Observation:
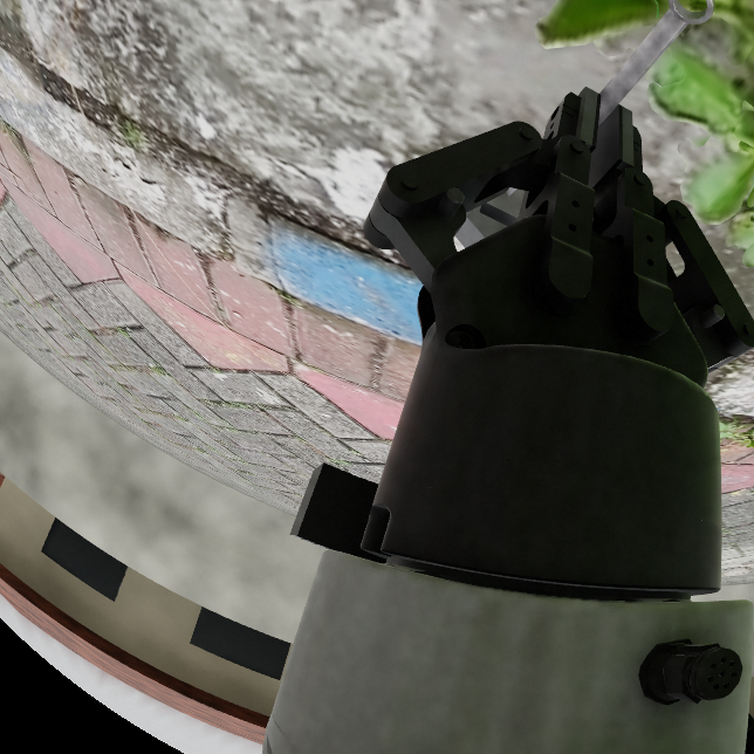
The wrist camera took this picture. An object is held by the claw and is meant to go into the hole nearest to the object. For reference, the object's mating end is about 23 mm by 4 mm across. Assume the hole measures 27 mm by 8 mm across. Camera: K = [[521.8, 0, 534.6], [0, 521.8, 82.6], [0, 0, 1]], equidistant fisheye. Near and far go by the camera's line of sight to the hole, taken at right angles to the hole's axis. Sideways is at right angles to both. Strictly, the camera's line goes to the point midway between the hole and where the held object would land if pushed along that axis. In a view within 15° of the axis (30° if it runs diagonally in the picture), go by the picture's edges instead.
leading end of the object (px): (519, 200)
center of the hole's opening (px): (503, 217)
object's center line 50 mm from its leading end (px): (567, 146)
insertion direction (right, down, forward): [-0.50, 0.67, 0.55]
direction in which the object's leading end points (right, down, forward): [-0.45, 0.64, 0.63]
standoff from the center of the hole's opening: 15.1 mm
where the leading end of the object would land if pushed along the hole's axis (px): (505, 215)
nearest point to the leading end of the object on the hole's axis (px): (517, 202)

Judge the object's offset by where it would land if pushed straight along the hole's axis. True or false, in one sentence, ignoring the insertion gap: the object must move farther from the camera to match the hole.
False, it must not move farther from the camera.

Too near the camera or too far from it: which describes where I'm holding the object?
Too far from it.

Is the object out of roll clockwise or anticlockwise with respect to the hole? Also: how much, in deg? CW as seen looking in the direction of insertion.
clockwise, 11°

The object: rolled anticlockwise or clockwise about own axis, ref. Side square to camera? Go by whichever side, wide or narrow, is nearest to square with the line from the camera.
anticlockwise

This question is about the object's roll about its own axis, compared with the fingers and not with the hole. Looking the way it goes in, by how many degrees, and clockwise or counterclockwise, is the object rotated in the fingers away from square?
It's rotated 10° clockwise away from square.

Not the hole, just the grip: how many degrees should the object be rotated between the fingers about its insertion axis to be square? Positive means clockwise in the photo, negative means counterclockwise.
-10°

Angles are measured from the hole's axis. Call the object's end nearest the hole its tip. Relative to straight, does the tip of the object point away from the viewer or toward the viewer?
away
